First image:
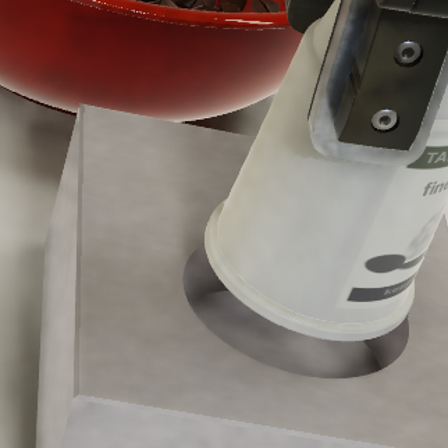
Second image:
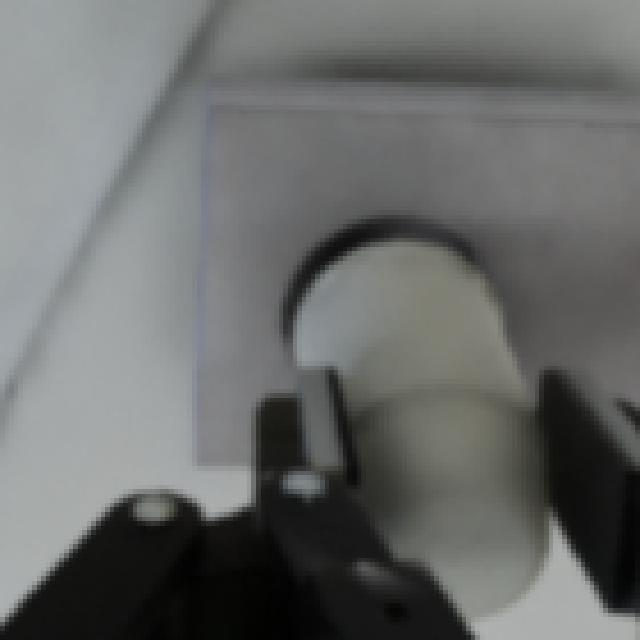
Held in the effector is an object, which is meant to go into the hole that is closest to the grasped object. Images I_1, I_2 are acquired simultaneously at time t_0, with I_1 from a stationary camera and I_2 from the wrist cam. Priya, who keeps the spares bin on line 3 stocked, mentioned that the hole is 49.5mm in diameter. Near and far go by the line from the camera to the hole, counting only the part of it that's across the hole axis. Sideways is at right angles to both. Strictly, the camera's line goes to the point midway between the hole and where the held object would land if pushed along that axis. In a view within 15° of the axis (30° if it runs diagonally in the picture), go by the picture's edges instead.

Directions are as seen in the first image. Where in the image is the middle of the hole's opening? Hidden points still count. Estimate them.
[296, 301]

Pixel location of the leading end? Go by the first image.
[307, 267]

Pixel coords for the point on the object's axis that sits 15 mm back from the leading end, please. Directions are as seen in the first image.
[332, 212]

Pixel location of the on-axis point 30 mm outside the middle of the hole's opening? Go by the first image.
[336, 186]

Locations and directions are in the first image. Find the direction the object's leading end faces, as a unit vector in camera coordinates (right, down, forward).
[-0.29, 0.76, 0.58]

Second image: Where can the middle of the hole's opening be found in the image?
[389, 319]

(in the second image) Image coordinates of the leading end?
[396, 335]

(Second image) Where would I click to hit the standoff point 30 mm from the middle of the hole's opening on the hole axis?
[419, 380]

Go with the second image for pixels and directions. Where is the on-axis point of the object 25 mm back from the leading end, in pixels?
[415, 396]

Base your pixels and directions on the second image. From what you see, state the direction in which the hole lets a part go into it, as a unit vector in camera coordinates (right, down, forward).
[-0.04, -0.31, 0.95]

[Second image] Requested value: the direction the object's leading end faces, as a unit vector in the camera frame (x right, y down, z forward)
[0.02, -0.37, 0.93]

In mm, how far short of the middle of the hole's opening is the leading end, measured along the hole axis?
9.4 mm

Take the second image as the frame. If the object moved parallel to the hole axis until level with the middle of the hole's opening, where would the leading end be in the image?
[388, 318]

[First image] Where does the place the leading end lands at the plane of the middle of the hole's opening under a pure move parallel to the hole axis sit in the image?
[295, 302]

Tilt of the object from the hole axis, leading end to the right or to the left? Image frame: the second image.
Right

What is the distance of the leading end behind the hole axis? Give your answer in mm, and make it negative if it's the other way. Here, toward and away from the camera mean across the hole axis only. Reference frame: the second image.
-0.4

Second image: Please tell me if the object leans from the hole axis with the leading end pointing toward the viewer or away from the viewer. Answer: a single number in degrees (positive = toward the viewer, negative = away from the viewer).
+1

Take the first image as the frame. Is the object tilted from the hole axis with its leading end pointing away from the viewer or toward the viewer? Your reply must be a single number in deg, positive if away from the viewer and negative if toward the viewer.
+2

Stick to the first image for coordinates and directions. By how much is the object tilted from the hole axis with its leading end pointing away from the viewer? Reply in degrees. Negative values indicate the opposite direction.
+2
